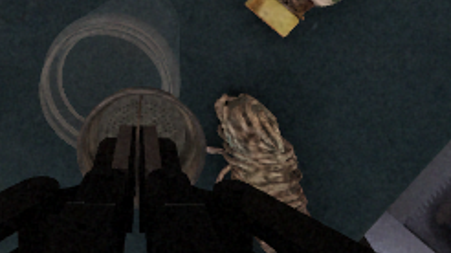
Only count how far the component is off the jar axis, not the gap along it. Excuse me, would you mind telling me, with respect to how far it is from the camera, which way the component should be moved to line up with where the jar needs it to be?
Nearer the camera

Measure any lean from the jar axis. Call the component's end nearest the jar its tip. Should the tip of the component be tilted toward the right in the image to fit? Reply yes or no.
yes

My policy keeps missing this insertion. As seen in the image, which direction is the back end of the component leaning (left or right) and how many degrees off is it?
Right, 5 degrees

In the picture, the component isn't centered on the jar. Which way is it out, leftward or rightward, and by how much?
Rightward, 21 mm

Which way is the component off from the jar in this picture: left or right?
right

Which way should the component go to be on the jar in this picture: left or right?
left
